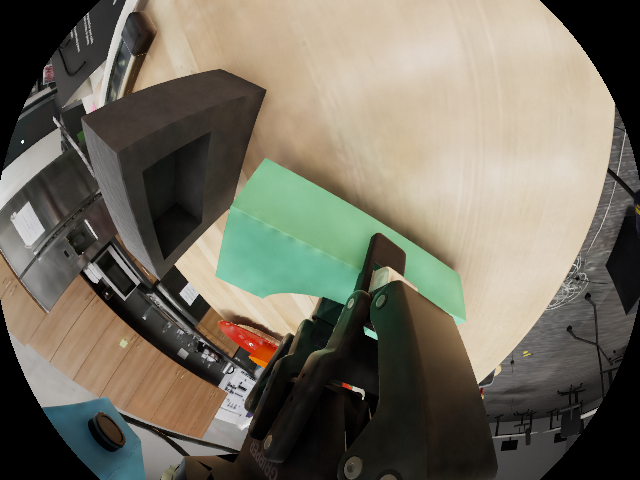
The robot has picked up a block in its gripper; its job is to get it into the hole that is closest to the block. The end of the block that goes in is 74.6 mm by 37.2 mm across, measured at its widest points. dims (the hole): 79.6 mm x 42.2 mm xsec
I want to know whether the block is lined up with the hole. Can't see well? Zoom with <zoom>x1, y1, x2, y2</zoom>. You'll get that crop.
<zoom>60, 60, 360, 360</zoom>
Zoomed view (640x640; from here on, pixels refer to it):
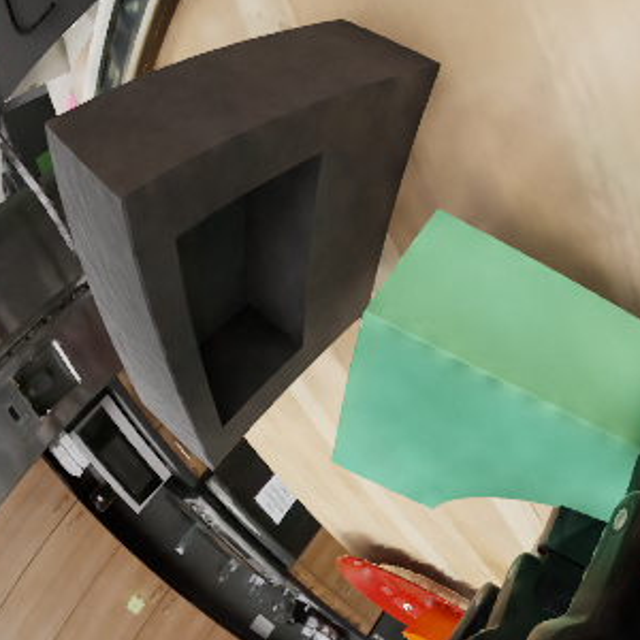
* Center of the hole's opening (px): x=256, y=308
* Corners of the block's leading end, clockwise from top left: x=438, y=207, x=375, y=372, x=328, y=462, x=362, y=311
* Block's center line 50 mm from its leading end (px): x=536, y=433
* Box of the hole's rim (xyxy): [175, 151, 322, 428]
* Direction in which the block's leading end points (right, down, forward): [-0.86, -0.44, -0.26]
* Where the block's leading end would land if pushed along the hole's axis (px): x=281, y=286

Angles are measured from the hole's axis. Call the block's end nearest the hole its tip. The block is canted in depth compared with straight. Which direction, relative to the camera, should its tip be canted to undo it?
Away from the camera

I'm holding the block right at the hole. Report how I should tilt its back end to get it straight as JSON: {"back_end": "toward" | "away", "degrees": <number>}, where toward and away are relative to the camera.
{"back_end": "toward", "degrees": 8}

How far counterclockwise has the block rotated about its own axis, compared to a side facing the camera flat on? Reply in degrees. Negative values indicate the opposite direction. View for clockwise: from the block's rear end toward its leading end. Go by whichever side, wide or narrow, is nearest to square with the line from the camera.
-34

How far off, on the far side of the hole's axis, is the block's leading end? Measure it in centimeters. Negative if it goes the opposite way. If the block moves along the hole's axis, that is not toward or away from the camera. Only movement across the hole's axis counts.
+0.45
